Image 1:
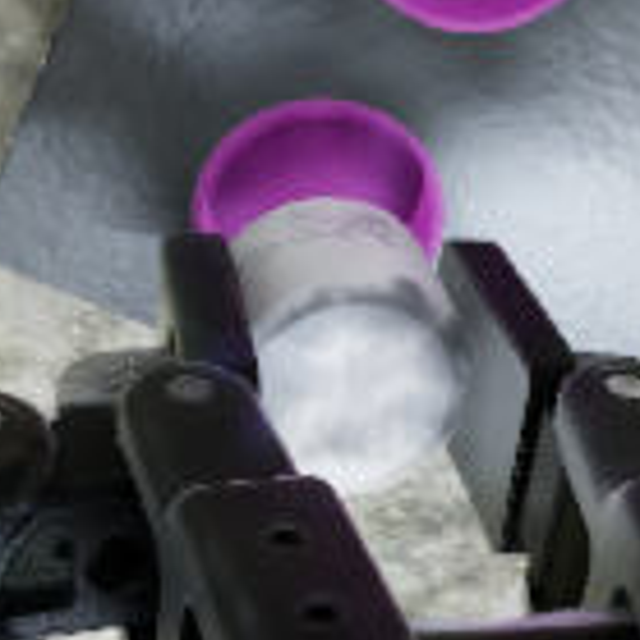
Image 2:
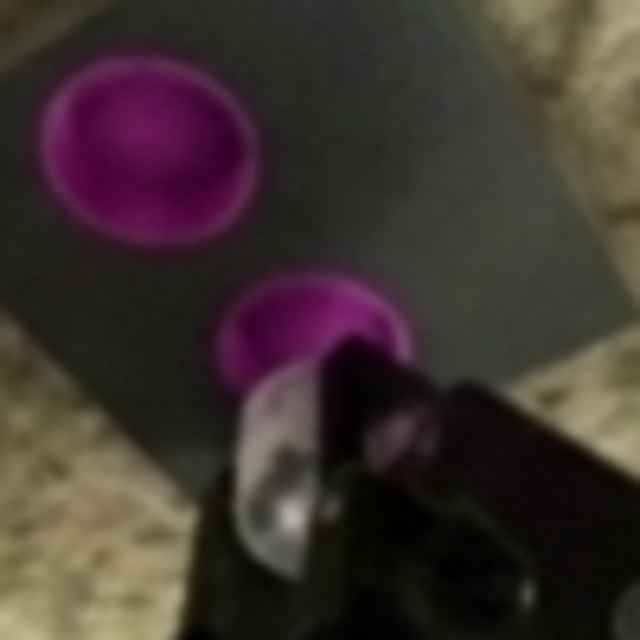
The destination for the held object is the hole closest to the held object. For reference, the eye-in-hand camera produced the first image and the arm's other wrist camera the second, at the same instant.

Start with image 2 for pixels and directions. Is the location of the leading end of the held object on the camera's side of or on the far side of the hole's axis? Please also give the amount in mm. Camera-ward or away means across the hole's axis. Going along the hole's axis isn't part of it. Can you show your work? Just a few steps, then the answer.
Image 2: leading end at (328, 429), hole at (312, 352)
Image 1: leading end at (320, 305), hole at (318, 218)
Let g be the gap along the axis, d the offset away from image 2's camera, and s the offset to the right in image 2
s ≈ 3.5 mm
In image 2 it looks 12.4 mm out along the axis: 0.64 g + 0.77 d - 0.01 s = 12.4
In image 1 it looks -1.1 mm across the axis (right is positive): -0.92 d + 0.39 s = -1.1
Solving: g = 16.2 mm, d = 2.7 mm
Answer: 2.7 mm to the far side
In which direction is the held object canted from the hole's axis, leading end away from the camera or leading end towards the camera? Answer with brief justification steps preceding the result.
Leading end at (328, 429)
10 mm back along its center line: (329, 469)
If it were straight, that would be at (326, 473)
The difference has a component of 4.3 px towards the camera
At about 4.53 px/mm, that's 4.3 / 4.53 = 0.9 mm
Its rear end leans asin(0.9 / 10) = 5° that way, so its leading end points away from the camera
Answer: Away
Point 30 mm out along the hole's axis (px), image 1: (331, 327)
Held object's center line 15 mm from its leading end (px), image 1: (340, 365)
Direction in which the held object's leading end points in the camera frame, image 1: [0.02, -0.37, 0.93]
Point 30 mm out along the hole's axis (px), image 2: (303, 477)
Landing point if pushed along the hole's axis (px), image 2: (331, 365)
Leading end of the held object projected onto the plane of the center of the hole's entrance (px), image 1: (314, 248)
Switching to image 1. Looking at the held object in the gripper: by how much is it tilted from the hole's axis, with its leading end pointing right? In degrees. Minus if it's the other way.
-6
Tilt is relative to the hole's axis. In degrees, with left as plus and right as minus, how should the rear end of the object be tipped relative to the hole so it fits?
+6°
